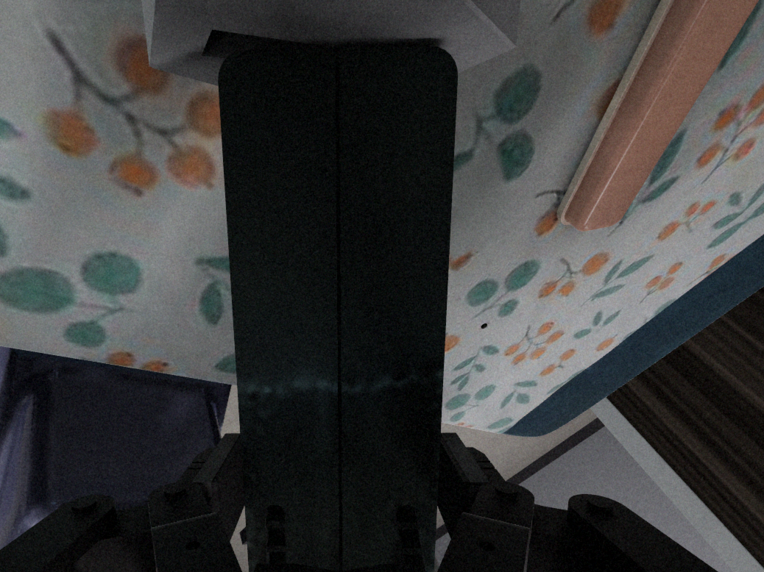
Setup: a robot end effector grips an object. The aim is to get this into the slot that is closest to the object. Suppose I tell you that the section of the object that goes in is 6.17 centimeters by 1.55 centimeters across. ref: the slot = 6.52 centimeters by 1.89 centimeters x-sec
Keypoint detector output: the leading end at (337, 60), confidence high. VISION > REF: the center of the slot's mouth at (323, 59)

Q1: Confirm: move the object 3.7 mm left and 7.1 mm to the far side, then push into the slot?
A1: Not yet. Swing the object's back end 4° to the far side, pivoting on its leading end. Twist it 25° clockwise, as seen from its back end. Then make that move, and push it straight in.
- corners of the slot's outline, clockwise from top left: (212, 29), (439, 62), (404, 80), (201, 55)
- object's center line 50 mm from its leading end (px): (338, 250)
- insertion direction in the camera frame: [-0.01, -0.96, -0.29]
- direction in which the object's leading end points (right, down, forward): [-0.01, -0.97, -0.23]
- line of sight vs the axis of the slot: 73°
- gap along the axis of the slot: 2.6 mm
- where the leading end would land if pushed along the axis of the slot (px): (337, 49)
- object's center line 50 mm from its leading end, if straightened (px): (338, 249)
